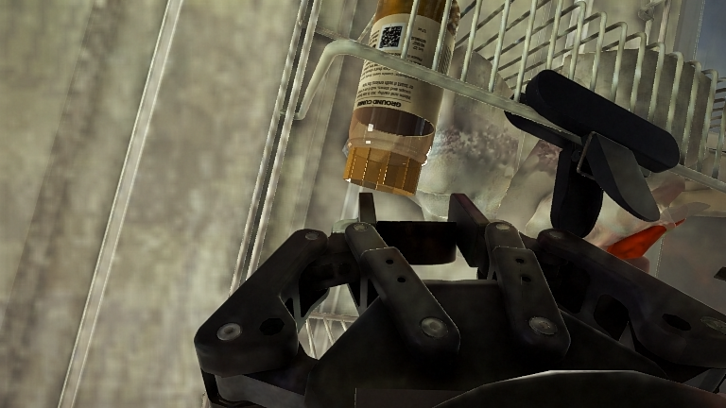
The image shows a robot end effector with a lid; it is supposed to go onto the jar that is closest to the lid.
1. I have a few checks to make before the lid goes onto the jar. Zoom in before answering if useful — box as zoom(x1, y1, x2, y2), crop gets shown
zoom(300, 70, 590, 360)
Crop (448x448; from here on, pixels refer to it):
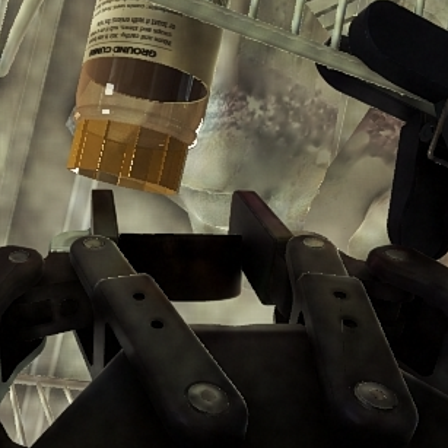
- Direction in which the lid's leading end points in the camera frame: [0.01, -1.00, 0.05]

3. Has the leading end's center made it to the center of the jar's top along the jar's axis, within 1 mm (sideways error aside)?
No
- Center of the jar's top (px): (122, 182)
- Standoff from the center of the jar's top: 13.3 mm
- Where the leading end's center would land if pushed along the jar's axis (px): (182, 195)
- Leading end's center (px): (173, 234)

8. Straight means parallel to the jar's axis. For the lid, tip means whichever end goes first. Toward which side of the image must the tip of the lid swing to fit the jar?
Right

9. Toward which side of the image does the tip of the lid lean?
Left
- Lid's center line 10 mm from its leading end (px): (173, 264)
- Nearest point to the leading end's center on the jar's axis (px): (114, 220)
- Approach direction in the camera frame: [0.22, -0.97, 0.04]
